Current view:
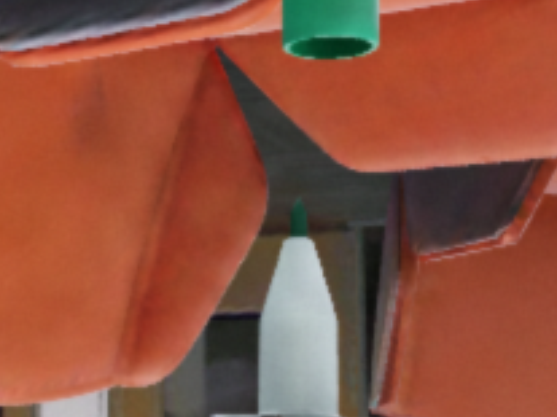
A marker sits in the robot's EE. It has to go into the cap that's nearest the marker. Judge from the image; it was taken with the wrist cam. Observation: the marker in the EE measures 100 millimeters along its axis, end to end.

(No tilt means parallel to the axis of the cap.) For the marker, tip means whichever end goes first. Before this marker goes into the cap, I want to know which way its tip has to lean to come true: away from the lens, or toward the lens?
Toward the lens
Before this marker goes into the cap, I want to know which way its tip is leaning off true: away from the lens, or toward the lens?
Away from the lens
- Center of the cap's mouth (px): [330, 47]
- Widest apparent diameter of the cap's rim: 84 px
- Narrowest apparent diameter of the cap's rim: 22 px
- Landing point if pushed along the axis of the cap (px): [298, 48]
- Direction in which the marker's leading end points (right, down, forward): [0.04, -0.98, 0.21]
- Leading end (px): [298, 196]
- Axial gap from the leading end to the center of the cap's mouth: 16.8 mm
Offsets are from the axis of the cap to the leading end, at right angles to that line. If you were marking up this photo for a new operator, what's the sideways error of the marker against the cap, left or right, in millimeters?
Left, 3.5 mm
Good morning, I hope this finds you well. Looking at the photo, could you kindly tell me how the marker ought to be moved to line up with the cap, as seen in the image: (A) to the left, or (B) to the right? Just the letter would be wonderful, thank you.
B
